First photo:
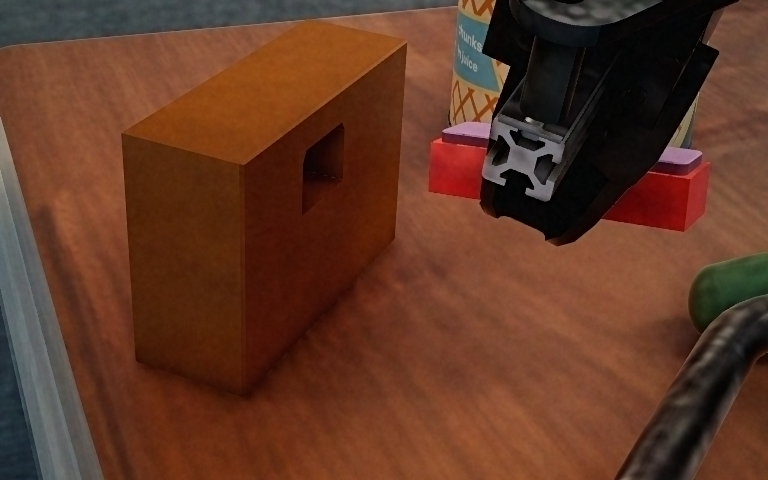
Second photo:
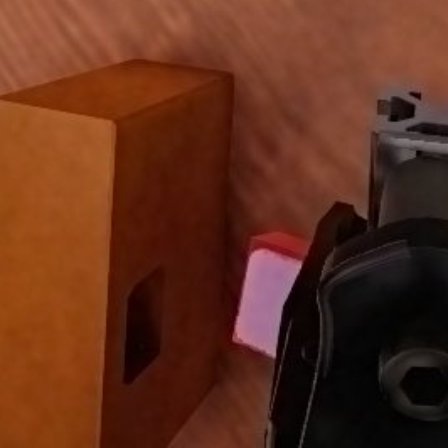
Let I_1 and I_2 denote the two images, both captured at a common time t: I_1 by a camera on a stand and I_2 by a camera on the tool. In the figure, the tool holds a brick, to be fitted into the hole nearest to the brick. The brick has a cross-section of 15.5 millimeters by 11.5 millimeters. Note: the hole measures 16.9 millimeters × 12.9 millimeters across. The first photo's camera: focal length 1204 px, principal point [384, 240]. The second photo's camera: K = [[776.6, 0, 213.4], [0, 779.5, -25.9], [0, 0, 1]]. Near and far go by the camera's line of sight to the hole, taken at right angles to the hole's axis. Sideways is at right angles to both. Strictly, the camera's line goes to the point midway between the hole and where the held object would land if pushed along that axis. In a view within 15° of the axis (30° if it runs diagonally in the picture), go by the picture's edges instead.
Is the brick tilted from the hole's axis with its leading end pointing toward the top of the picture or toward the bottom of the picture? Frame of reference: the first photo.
down
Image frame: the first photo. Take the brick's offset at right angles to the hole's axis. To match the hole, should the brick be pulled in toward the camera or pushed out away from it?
Pulled in
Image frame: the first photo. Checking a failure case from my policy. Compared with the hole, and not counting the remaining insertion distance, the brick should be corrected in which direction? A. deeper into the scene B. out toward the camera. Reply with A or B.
B
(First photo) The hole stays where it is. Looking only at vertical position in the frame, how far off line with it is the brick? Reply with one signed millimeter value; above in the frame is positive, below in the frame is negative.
+7.9 mm
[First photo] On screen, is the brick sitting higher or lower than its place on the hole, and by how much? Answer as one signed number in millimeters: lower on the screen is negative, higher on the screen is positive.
+7.9 mm
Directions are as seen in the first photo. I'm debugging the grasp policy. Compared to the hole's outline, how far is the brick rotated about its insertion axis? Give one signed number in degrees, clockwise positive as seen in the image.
13°
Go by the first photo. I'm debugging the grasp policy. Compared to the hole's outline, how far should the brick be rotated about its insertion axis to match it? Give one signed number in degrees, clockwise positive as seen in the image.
-13°
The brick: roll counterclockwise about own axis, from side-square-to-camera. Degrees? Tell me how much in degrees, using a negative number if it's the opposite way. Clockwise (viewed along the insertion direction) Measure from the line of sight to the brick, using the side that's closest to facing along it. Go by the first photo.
12
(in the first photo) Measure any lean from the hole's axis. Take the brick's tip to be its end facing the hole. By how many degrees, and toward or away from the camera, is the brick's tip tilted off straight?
5 degrees, away from the camera.
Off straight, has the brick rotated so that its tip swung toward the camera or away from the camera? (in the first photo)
Away from the camera
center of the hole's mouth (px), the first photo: [323, 167]
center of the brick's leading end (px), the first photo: [446, 154]
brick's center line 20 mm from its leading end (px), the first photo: [546, 168]
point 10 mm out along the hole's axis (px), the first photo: [371, 179]
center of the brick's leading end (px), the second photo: [252, 284]
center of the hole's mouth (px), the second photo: [144, 323]
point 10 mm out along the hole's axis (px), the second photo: [198, 339]
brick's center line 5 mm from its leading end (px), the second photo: [281, 295]
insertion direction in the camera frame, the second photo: [-0.91, -0.08, 0.40]
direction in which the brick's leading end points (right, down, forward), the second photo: [-0.85, -0.12, 0.51]
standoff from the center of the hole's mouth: 19.6 mm
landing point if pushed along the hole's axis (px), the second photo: [142, 255]
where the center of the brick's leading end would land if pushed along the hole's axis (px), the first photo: [353, 132]
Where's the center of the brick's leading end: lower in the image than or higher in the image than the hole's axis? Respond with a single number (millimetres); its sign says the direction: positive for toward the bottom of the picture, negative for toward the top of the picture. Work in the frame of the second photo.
-10.0
